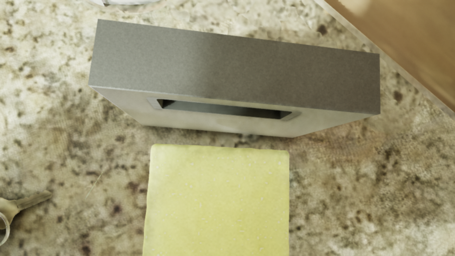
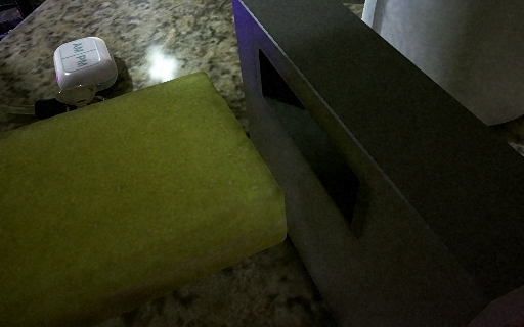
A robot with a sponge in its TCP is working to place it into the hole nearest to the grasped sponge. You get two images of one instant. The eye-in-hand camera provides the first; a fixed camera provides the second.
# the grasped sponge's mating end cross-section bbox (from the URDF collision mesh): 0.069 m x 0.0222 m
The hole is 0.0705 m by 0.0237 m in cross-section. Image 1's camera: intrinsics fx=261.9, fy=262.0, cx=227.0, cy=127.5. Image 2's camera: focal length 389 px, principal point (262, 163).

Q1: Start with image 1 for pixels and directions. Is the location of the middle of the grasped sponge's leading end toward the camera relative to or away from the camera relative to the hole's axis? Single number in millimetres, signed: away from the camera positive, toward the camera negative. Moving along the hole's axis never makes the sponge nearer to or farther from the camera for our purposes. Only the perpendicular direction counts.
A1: -1.8

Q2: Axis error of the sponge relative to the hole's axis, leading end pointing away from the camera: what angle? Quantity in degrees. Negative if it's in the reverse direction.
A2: 1

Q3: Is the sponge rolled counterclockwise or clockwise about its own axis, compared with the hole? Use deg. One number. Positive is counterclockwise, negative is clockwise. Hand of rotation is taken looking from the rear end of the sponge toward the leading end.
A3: 5

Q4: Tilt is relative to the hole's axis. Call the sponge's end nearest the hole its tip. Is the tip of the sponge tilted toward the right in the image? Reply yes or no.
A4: no

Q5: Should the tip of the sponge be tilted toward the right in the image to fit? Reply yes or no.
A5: yes
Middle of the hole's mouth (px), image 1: (224, 110)
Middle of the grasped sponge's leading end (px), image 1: (220, 147)
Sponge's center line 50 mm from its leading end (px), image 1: (216, 246)
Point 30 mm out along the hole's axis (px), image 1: (220, 165)
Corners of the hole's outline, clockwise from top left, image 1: (155, 98), (294, 111), (279, 119), (162, 108)
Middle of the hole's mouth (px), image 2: (300, 127)
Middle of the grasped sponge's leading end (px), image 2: (243, 142)
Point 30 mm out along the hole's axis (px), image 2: (218, 157)
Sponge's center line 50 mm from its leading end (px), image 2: (90, 198)
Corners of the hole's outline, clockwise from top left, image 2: (258, 46), (360, 179), (350, 225), (262, 95)
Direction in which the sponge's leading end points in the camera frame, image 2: [0.91, -0.35, 0.23]
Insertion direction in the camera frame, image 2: [0.92, -0.34, 0.20]
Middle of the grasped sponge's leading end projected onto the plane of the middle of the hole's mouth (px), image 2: (299, 122)
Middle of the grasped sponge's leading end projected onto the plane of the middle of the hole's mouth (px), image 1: (223, 109)

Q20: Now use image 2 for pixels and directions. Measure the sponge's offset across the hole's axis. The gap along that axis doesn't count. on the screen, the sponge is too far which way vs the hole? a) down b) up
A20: b

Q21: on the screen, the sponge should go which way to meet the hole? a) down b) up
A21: a
